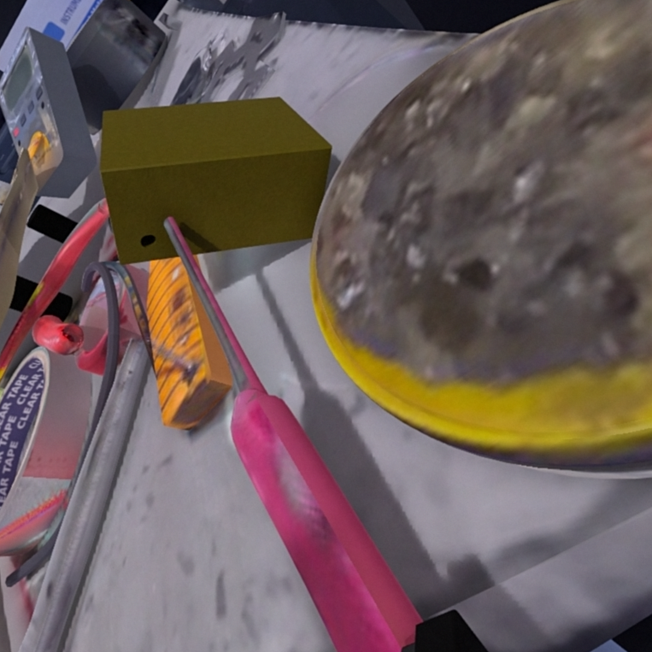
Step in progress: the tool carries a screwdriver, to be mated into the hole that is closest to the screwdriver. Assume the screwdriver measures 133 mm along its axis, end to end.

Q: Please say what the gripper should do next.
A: Tilt the screwdriver's rear end 14° to the left and 13° nearer to the camera, pivoting on its leading end. Move the screwdriver 7 mm to the left and 8 mm further from the camera. Then push it straight in.
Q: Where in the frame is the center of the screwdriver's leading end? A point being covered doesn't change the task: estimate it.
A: (168, 221)
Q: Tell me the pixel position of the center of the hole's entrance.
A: (148, 241)
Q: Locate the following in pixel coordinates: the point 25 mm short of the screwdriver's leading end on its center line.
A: (202, 283)
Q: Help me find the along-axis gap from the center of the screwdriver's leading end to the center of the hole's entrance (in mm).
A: 2 mm
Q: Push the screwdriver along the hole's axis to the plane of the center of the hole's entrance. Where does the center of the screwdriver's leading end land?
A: (168, 218)
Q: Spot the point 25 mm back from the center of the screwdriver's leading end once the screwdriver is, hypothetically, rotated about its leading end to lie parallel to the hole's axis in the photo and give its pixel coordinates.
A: (179, 275)
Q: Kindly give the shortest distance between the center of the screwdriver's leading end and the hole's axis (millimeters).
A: 10 mm
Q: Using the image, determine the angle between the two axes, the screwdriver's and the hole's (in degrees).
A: 19°
